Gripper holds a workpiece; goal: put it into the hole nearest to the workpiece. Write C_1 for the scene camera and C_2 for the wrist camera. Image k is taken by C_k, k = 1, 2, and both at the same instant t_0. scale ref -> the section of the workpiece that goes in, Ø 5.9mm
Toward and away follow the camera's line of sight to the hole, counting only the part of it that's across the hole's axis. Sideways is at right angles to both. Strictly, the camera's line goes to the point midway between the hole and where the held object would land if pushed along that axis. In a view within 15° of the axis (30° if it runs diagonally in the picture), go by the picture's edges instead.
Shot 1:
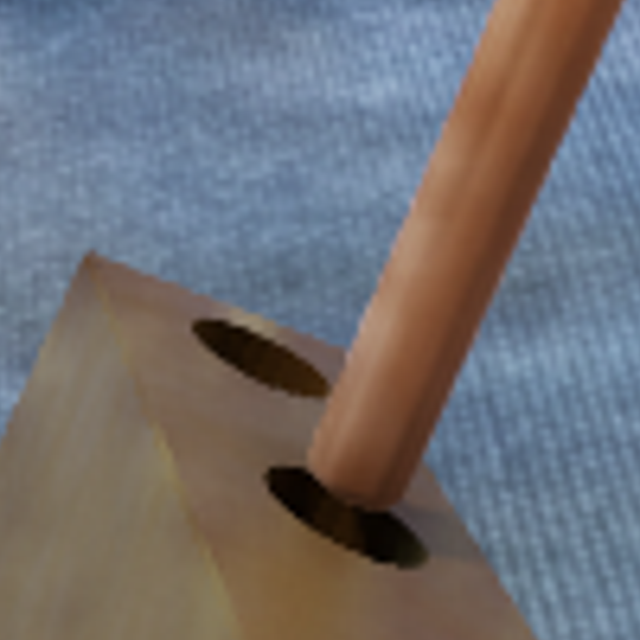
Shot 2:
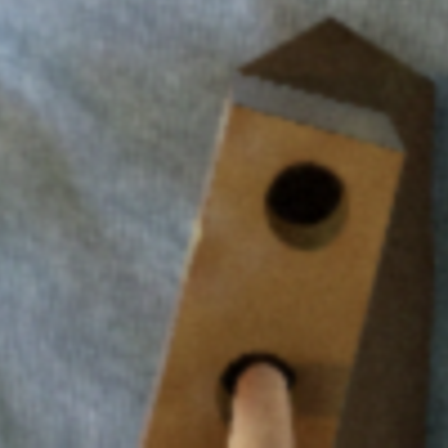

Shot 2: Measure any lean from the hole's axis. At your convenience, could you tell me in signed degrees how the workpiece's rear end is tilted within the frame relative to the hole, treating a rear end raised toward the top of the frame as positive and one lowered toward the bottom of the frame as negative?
+3.4°
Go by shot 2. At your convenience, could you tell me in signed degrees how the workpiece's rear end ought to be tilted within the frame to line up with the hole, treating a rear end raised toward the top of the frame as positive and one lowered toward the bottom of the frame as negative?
-3.4°
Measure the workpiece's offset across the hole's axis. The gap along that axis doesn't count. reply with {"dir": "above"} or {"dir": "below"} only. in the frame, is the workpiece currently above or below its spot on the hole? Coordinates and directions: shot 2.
{"dir": "above"}
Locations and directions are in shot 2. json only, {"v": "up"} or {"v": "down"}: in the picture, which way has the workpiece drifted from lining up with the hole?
{"v": "up"}
